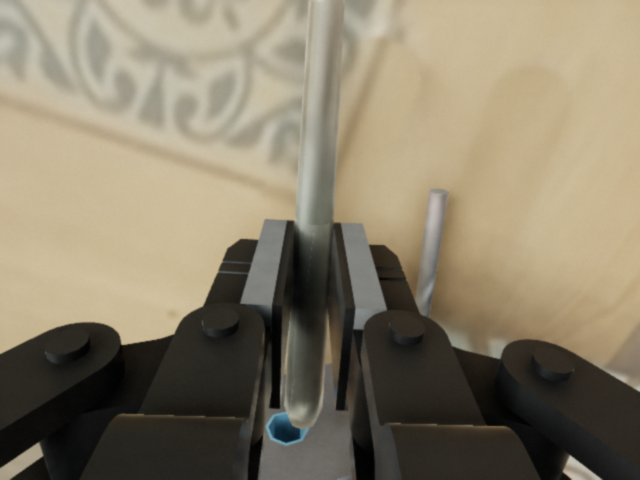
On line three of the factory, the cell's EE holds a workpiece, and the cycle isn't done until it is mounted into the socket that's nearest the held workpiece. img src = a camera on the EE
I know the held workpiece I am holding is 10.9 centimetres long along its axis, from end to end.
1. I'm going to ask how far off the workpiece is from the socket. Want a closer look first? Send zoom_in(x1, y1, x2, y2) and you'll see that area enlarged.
zoom_in(190, 280, 390, 480)
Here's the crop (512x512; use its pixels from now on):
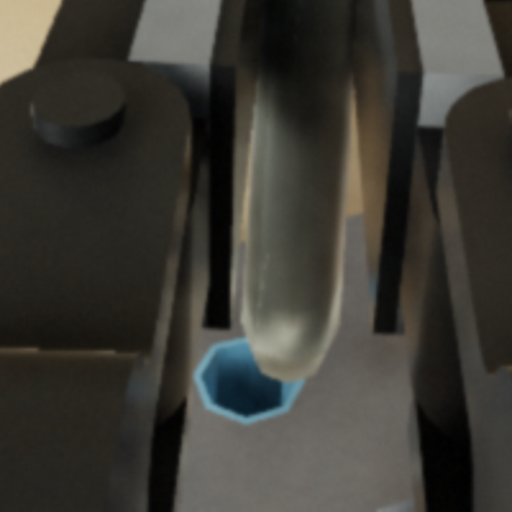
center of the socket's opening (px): (249, 377)
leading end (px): (288, 353)
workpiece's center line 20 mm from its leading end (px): (297, 207)
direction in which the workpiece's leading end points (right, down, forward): [-0.06, 0.91, 0.41]
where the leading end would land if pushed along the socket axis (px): (285, 410)
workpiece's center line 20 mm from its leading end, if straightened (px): (299, 208)

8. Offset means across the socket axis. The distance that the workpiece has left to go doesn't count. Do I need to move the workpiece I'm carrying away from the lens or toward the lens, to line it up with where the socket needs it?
I need to move it away from the lens.

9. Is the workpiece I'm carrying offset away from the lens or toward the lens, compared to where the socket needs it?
It's offset toward the lens.
